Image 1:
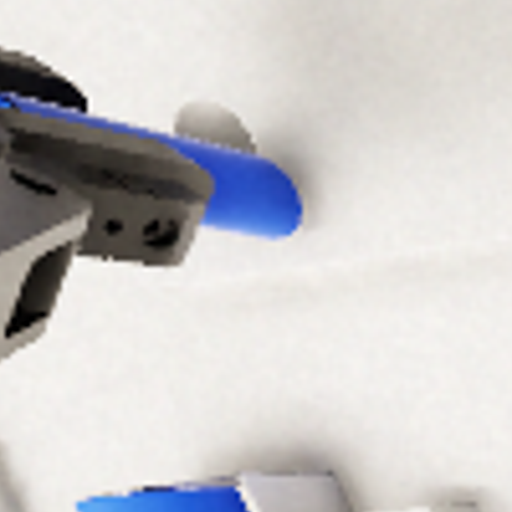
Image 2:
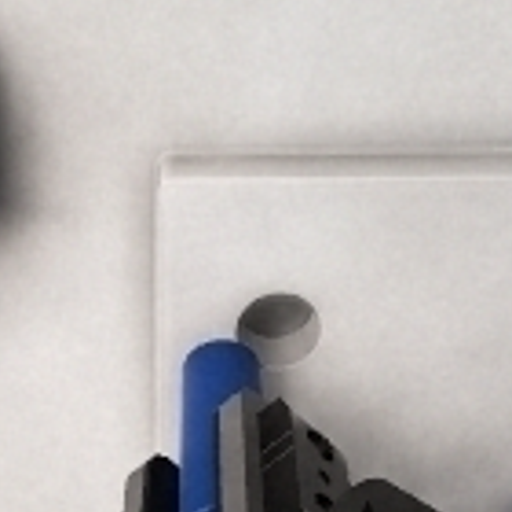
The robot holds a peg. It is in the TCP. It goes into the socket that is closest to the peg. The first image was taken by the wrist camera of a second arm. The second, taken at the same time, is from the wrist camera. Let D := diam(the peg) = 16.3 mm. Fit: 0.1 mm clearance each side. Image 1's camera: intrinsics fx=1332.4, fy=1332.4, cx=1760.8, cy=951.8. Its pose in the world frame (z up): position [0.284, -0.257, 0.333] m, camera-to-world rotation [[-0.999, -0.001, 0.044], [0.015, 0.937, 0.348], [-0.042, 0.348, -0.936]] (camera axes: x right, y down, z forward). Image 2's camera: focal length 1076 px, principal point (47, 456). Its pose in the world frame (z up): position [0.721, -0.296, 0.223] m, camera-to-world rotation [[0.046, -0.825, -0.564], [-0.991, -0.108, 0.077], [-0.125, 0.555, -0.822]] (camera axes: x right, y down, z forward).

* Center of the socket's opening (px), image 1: (215, 145)
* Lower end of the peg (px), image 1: (260, 197)
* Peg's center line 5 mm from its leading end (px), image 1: (236, 192)
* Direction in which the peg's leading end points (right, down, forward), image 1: [-0.07, -0.32, 0.95]
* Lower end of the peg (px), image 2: (221, 371)
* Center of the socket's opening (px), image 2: (278, 331)
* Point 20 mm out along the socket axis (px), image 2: (284, 381)
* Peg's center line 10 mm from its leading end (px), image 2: (222, 401)
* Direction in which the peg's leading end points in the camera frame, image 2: [0.10, -0.65, 0.75]
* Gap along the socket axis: 3 mm
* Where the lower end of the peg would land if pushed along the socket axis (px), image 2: (221, 364)
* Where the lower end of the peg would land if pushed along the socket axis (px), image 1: (274, 200)

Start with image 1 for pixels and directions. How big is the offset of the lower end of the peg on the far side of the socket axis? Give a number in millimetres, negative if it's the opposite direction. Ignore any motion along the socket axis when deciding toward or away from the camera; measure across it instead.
-10

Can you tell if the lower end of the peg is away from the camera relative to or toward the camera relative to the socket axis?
Toward

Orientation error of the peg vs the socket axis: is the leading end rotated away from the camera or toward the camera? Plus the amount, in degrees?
6° away

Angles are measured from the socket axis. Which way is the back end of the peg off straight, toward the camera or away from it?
Toward the camera, by 6°.
